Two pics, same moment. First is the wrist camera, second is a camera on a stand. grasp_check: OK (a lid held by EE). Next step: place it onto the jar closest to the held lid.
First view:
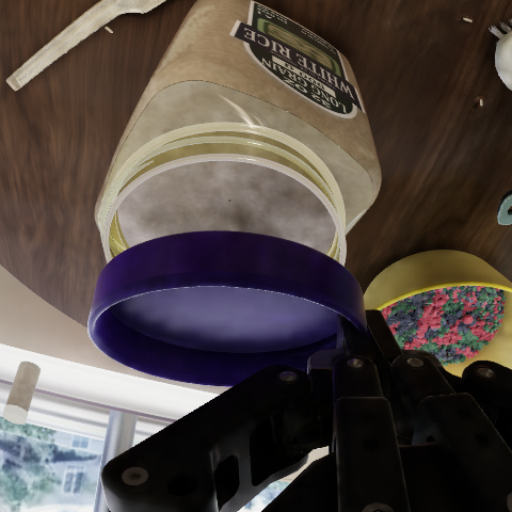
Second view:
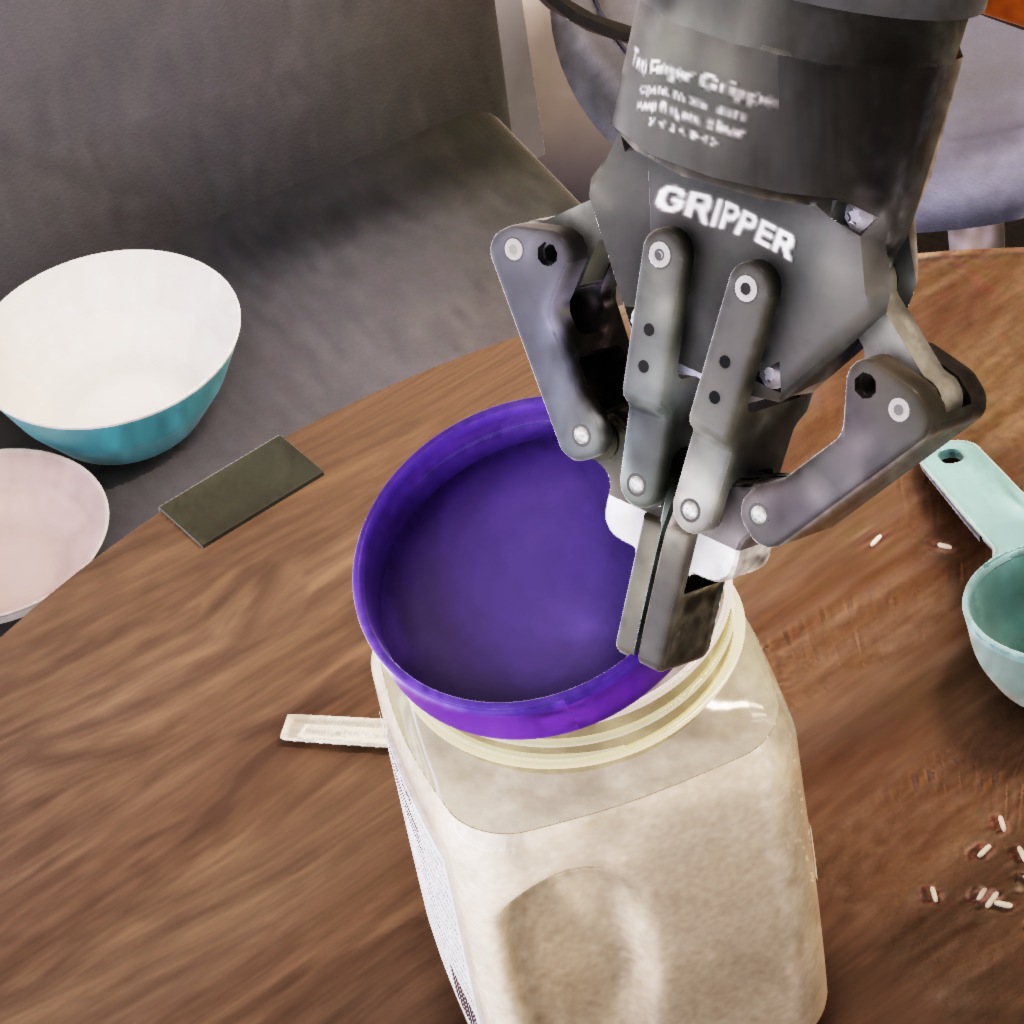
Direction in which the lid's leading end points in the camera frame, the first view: [0.00, -0.92, 0.40]
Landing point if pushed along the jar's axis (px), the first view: (232, 274)
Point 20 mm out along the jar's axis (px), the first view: (217, 302)

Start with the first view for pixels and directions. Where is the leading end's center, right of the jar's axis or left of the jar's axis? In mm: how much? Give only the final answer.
Right, 4.2 mm

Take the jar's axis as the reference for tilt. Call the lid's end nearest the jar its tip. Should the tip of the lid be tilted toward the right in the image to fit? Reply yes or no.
yes
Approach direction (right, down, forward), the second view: [0.14, 0.72, 0.68]
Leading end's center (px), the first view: (230, 303)
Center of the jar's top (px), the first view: (222, 259)
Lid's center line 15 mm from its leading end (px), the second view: (528, 551)
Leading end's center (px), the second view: (545, 583)

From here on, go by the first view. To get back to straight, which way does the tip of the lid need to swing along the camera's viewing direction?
Away from the camera

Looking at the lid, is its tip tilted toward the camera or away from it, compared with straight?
toward
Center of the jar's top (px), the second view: (562, 598)

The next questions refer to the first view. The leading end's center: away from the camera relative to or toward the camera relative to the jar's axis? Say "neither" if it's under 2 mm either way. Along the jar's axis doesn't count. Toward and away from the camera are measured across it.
Away
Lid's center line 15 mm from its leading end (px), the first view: (228, 343)
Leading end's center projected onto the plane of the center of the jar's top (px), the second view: (552, 621)

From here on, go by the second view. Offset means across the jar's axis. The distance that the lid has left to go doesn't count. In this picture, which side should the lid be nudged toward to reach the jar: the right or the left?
It should be nudged toward the right.

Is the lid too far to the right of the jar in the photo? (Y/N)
N
